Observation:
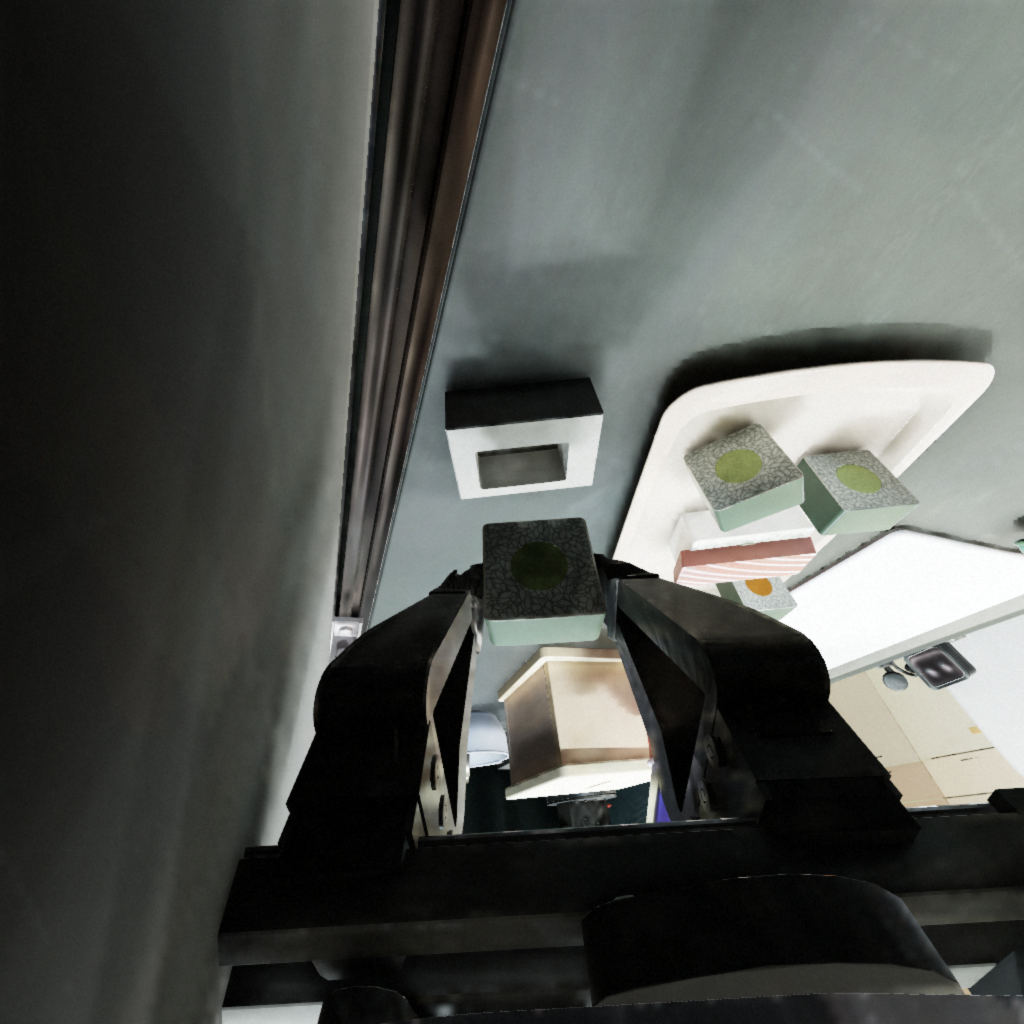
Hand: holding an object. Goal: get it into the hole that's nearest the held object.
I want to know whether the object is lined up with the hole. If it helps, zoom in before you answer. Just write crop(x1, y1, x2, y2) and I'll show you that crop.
crop(380, 400, 660, 680)
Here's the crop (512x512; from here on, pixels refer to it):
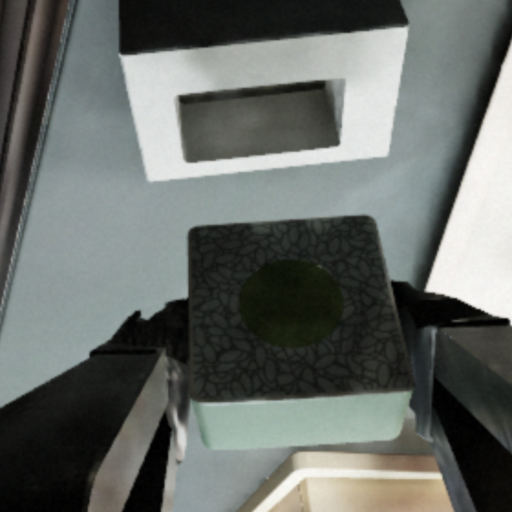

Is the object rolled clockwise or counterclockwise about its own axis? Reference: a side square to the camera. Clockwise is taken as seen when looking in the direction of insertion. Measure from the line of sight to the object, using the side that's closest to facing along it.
clockwise

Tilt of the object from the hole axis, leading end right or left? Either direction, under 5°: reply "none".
none

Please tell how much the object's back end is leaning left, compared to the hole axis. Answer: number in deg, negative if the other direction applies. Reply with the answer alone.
4

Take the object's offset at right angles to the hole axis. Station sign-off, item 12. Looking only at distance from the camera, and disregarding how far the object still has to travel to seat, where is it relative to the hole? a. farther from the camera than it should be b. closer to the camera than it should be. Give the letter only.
a

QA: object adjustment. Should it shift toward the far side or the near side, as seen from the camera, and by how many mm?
Near side, 2.5 mm

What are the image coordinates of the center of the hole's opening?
(261, 122)

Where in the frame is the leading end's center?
(281, 248)

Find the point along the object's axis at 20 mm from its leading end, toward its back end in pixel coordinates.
(289, 335)

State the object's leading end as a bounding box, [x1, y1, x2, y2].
[187, 211, 374, 280]

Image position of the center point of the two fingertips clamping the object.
(287, 308)

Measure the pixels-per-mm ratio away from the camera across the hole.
3.1

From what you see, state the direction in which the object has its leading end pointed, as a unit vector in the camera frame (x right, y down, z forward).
[-0.04, -0.79, 0.62]

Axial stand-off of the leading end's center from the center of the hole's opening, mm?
34.1 mm

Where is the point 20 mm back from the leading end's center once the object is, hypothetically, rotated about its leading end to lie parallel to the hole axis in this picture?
(296, 333)

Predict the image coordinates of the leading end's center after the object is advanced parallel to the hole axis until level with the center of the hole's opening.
(261, 130)
